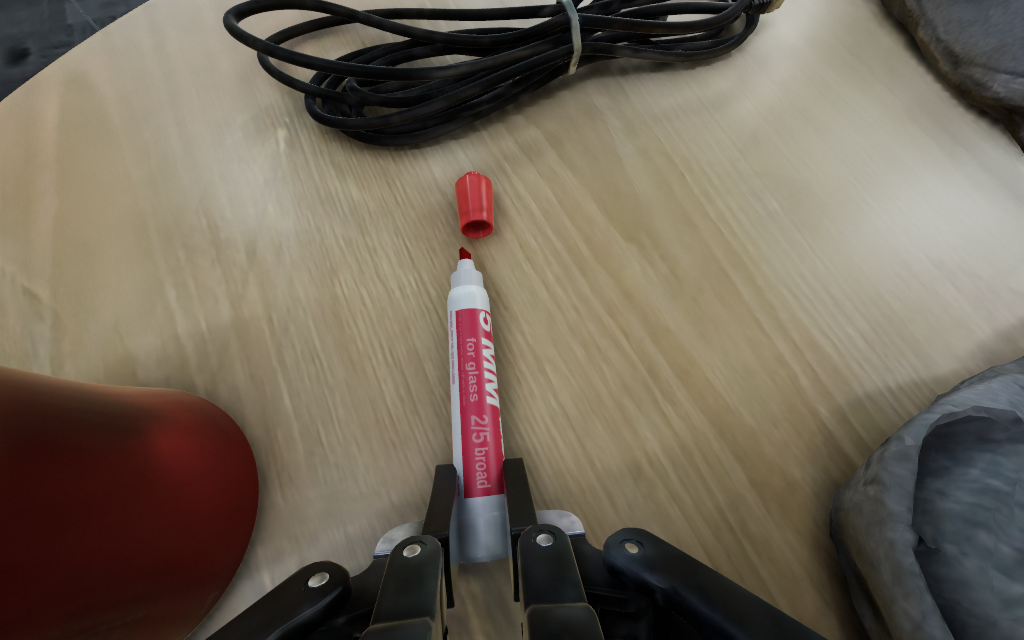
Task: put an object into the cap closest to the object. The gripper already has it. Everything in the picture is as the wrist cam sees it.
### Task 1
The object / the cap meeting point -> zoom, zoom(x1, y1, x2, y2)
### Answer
zoom(370, 170, 540, 340)
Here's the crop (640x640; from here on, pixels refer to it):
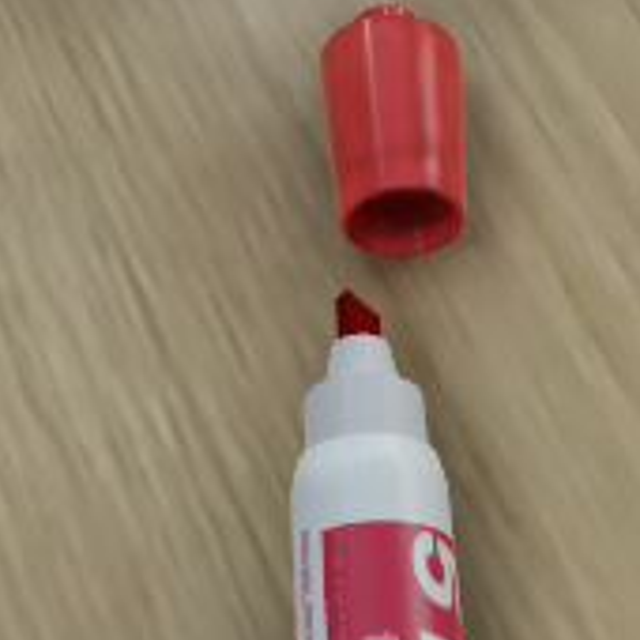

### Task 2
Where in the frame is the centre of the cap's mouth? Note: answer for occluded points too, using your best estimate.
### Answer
(402, 223)

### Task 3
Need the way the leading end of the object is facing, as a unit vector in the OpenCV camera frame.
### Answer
[-0.10, -0.92, 0.37]

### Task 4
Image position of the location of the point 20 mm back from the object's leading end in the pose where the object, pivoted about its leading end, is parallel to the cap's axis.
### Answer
(360, 459)

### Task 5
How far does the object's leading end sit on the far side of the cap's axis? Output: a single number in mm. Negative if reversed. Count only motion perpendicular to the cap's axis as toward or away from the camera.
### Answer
-7

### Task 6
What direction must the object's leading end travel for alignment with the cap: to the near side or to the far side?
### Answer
Far side

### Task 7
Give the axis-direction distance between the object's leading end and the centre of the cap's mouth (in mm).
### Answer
14

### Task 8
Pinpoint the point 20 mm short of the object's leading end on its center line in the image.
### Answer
(361, 458)

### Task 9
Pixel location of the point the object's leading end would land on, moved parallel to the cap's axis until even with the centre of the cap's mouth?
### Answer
(344, 193)

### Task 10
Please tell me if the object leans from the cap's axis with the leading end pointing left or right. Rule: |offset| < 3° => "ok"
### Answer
ok

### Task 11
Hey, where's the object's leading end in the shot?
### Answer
(350, 296)
